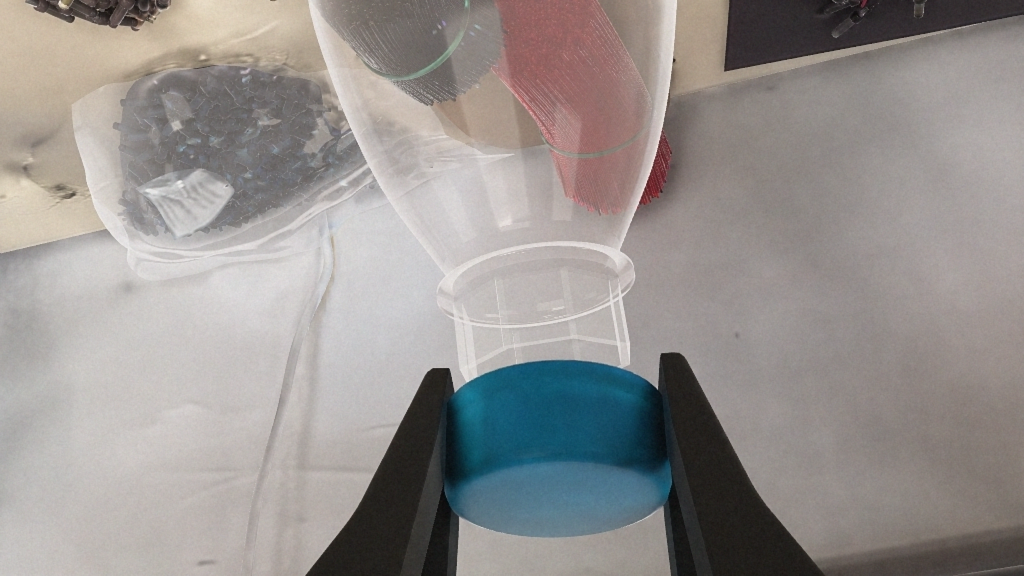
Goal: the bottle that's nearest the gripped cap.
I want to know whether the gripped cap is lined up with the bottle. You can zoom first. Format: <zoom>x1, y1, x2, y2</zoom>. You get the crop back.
<zoom>410, 266, 720, 576</zoom>
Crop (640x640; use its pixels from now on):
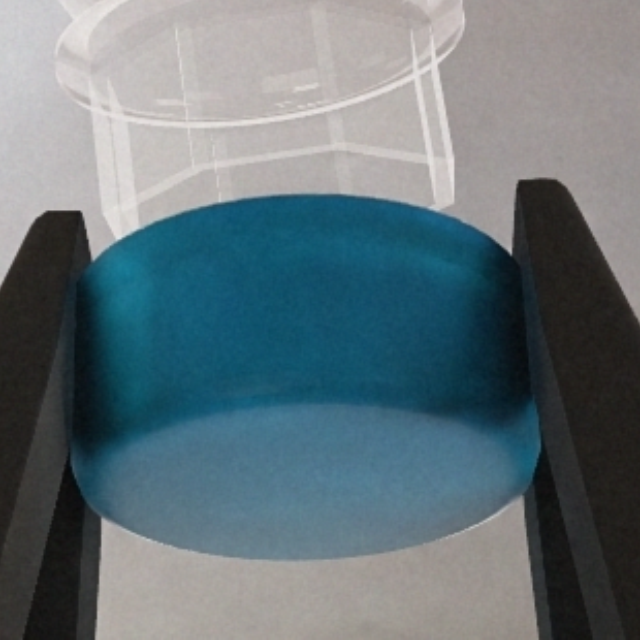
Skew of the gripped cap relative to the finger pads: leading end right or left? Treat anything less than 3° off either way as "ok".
ok
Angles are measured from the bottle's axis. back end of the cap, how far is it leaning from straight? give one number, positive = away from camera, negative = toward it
-11°
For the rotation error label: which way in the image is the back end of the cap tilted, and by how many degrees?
Left, 5°
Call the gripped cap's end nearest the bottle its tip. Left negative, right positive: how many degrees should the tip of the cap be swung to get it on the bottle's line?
-5°
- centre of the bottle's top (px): (282, 208)
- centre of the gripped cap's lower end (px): (298, 300)
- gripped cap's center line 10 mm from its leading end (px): (303, 430)
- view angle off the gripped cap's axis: 64°
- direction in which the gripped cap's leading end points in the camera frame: [-0.02, -0.84, 0.54]
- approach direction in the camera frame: [-0.12, -0.92, 0.38]
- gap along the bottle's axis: 7.0 mm
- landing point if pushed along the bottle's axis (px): (285, 208)
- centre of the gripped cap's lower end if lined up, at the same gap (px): (295, 300)
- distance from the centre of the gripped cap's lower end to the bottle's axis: 0.2 mm
